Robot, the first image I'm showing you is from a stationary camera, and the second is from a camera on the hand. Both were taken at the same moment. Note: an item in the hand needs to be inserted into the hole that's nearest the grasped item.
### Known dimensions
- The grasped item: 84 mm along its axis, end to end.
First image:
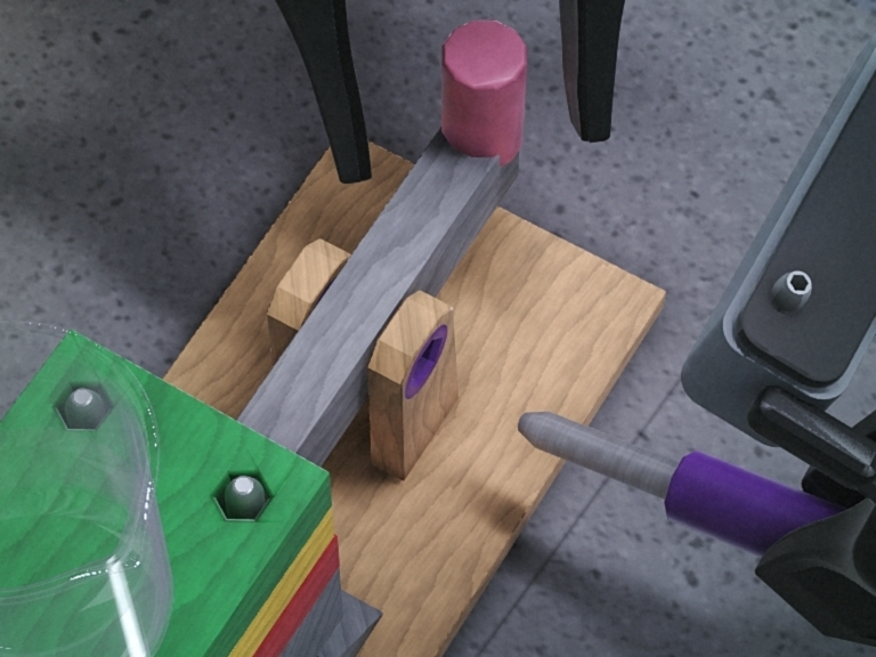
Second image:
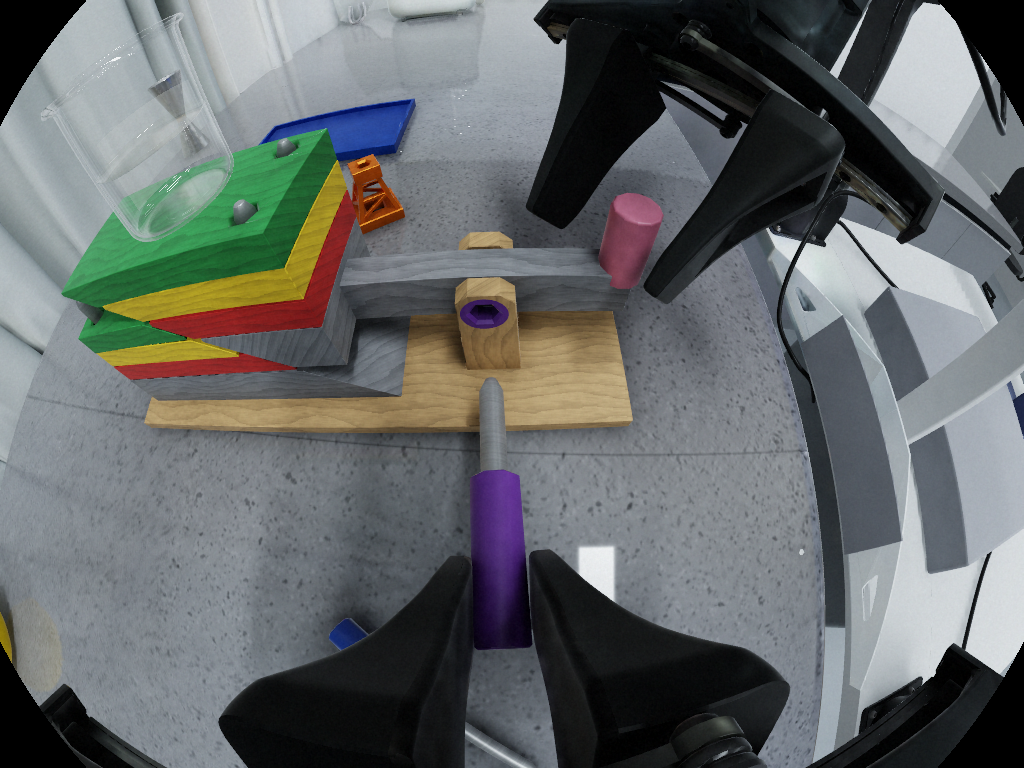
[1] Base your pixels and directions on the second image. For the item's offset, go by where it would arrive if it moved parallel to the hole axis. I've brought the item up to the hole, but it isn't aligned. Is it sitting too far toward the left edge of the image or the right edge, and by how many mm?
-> The right edge, 2.2 mm
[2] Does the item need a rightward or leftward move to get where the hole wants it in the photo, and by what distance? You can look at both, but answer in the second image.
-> Leftward, 2.2 mm
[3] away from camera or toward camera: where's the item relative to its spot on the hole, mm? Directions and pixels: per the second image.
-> away from camera, 8.1 mm
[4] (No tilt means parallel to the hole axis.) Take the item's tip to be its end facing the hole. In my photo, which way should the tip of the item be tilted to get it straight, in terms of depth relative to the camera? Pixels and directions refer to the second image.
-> Toward the camera
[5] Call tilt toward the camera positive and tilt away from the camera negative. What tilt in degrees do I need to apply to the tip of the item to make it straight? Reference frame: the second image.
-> +11.0°
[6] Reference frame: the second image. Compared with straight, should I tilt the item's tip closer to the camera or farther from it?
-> Closer to the camera.
